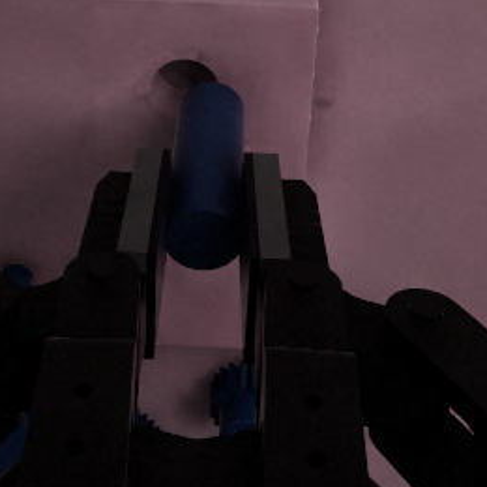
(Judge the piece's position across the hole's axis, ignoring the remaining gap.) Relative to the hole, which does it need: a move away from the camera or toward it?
toward
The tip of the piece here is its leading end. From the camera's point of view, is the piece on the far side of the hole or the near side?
The far side
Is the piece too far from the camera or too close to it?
Too far from the camera, by 1 mm.
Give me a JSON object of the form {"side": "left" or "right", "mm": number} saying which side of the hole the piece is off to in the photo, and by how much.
{"side": "right", "mm": 7}
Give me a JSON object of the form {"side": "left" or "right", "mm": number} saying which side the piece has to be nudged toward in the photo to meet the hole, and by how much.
{"side": "left", "mm": 7}
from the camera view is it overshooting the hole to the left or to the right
to the right
